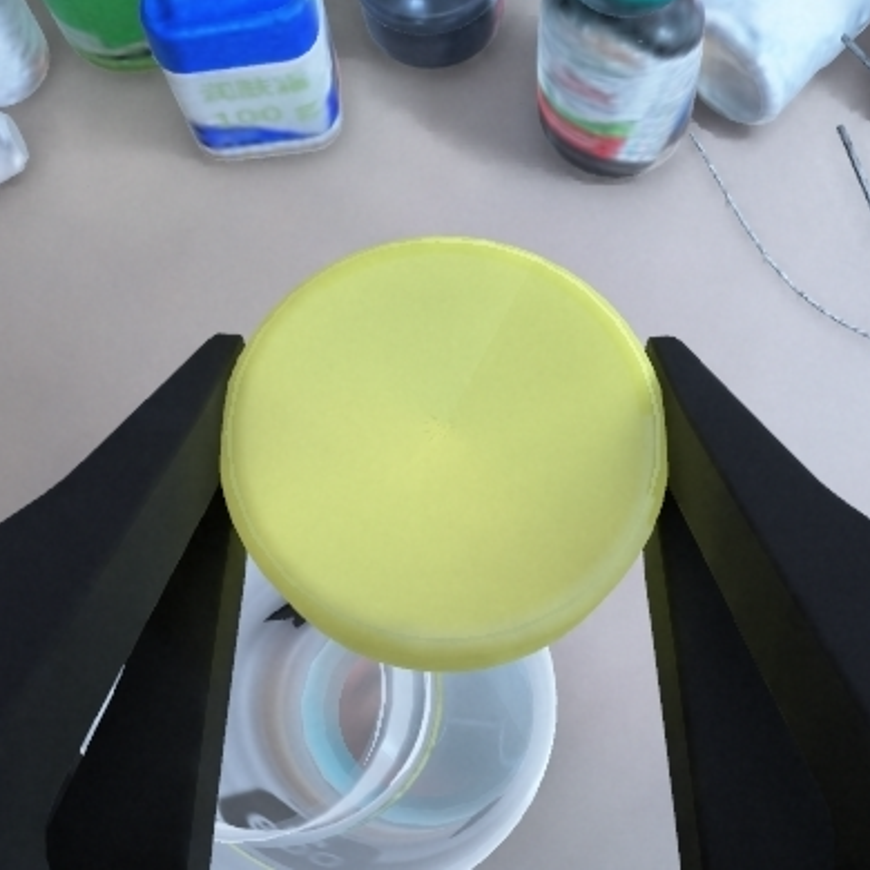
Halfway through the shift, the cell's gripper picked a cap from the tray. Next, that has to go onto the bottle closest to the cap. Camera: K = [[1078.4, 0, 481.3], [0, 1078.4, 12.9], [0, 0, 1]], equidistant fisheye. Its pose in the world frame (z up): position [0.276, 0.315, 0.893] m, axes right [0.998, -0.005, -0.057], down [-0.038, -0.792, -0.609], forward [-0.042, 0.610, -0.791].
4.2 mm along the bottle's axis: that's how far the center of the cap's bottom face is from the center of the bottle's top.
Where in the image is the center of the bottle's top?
x=220, y=677
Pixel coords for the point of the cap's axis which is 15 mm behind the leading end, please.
x=443, y=438
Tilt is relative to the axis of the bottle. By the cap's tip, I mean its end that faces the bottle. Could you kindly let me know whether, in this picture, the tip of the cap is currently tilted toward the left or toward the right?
The tip is tilted toward the left.
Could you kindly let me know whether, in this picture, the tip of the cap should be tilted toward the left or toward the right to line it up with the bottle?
The tip should be tilted toward the right.
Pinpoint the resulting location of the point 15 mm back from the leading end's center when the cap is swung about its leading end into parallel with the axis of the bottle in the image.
x=429, y=443
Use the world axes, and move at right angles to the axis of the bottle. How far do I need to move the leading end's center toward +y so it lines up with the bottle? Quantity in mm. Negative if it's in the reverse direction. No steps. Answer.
-22
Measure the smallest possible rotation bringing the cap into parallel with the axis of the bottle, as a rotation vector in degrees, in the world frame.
[2, -5, 0]
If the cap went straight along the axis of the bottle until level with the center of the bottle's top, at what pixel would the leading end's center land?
x=447, y=487
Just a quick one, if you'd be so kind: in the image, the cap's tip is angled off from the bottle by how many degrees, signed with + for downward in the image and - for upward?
+2°
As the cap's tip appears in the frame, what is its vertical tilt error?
Tip tilted down
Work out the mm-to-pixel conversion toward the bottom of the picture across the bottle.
8.9
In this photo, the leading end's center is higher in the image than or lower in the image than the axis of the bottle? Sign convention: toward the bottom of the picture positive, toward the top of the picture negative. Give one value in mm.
-22
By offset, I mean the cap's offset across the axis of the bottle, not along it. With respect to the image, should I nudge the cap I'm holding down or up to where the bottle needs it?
down
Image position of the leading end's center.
x=444, y=479
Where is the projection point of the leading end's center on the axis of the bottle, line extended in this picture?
x=208, y=674
